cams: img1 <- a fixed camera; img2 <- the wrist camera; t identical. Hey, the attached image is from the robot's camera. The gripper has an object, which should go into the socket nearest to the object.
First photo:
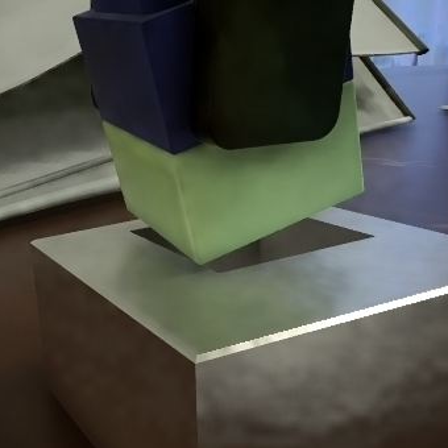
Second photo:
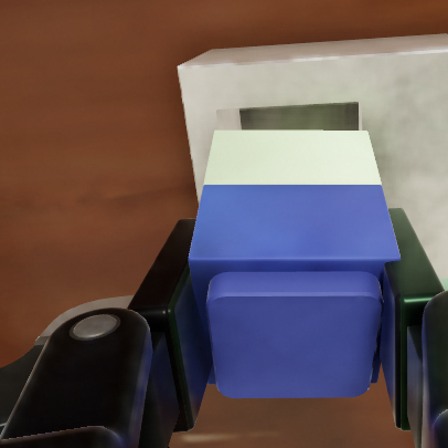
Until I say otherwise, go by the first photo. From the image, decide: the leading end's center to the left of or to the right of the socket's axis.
left

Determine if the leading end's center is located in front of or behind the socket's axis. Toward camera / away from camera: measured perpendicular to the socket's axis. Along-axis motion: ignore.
in front

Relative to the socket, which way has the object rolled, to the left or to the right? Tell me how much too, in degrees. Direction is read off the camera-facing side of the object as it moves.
5° left

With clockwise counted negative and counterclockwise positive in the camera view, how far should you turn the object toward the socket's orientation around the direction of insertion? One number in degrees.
+5°

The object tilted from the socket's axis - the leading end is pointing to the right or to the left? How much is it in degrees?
9° right

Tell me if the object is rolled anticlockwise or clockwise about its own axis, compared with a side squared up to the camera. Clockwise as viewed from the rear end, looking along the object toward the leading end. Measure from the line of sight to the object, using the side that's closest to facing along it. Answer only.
anticlockwise

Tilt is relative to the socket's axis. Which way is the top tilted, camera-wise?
Toward the camera.
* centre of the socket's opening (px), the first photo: (242, 233)
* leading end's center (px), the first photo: (234, 202)
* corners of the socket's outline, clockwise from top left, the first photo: (128, 231), (260, 204), (376, 236), (218, 273)
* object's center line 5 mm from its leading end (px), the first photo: (229, 178)
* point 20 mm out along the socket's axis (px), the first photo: (242, 127)
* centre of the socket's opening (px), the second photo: (292, 175)
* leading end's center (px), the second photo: (290, 192)
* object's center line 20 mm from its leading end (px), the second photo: (292, 252)
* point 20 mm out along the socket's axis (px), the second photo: (284, 208)
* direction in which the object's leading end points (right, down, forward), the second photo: [-0.02, -0.63, 0.78]
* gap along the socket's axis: 6.4 mm
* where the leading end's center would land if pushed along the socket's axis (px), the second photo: (293, 182)
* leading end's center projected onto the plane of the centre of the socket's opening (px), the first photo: (234, 235)
